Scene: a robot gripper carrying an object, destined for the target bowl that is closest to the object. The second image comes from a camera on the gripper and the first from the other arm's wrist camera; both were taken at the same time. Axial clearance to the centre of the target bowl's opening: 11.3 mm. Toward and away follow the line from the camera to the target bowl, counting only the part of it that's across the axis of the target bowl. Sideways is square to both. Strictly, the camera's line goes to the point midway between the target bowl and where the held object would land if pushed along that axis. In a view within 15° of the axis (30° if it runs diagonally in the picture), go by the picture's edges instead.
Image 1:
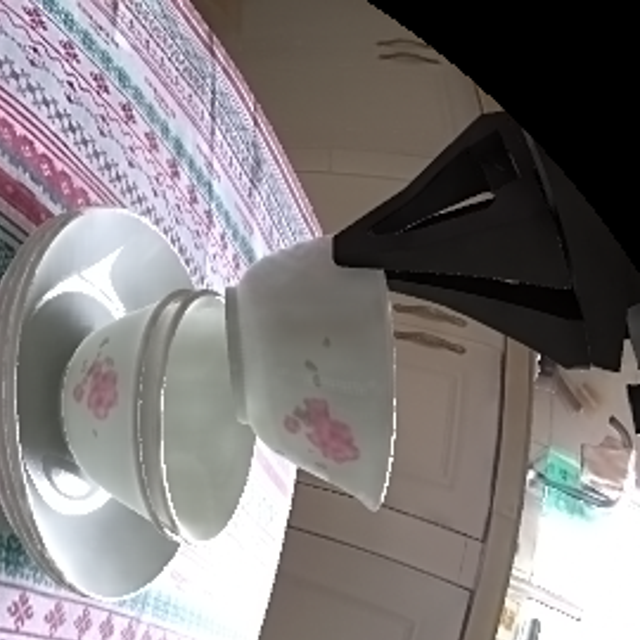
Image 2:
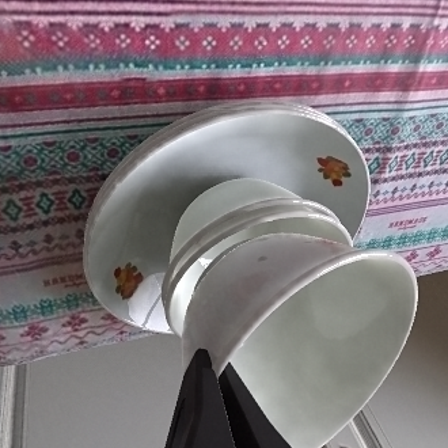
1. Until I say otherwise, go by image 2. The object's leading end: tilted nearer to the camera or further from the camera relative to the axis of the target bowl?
further
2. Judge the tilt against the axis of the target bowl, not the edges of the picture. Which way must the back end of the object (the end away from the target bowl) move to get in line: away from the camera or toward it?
Away from the camera
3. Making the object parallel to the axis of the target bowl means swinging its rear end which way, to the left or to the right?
left
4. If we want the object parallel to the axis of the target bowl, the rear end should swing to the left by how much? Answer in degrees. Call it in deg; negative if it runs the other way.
15
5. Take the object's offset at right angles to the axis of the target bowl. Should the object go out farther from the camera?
Yes
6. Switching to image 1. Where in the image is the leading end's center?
(235, 354)
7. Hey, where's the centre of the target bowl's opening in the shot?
(217, 420)
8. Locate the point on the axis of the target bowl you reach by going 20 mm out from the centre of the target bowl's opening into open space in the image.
(262, 428)
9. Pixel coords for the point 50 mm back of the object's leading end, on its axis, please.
(364, 365)
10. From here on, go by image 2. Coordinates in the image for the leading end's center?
(241, 286)
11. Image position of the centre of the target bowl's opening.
(264, 289)
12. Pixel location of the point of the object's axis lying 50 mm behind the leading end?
(311, 367)
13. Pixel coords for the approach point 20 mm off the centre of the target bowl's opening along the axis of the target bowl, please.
(279, 320)
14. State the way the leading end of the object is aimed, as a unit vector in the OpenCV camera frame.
[-0.49, -0.39, 0.78]
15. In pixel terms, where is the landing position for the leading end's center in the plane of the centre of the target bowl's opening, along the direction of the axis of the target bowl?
(233, 268)
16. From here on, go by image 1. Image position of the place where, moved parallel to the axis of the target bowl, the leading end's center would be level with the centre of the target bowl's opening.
(207, 351)
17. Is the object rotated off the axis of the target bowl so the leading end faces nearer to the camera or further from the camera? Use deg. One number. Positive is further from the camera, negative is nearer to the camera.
-15
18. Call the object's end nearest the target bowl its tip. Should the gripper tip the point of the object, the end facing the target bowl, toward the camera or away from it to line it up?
Away from it
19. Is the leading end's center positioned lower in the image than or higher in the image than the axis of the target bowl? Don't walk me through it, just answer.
higher
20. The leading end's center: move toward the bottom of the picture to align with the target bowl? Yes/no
yes
